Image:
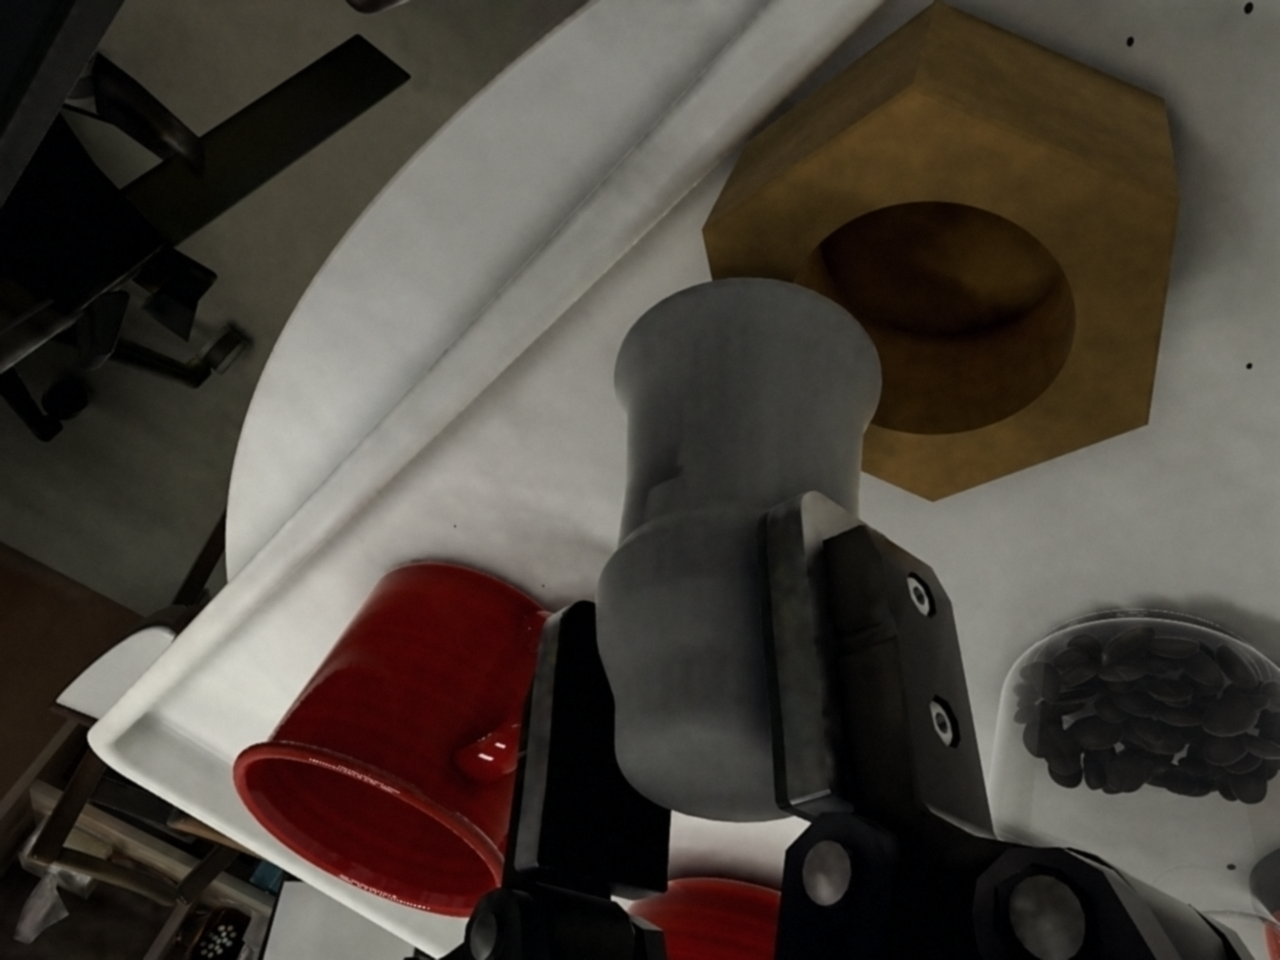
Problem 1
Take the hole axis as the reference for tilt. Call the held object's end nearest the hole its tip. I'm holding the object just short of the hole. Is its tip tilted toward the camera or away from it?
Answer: Toward the camera.

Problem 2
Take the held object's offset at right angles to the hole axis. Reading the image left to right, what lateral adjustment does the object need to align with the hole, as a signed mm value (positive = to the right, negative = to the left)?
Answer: +26.2 mm

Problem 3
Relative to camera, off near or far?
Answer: Far

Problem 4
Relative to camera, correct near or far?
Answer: Near

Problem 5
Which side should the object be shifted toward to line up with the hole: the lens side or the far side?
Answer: the lens side

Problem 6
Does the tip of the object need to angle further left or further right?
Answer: Further right

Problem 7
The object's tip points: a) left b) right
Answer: a
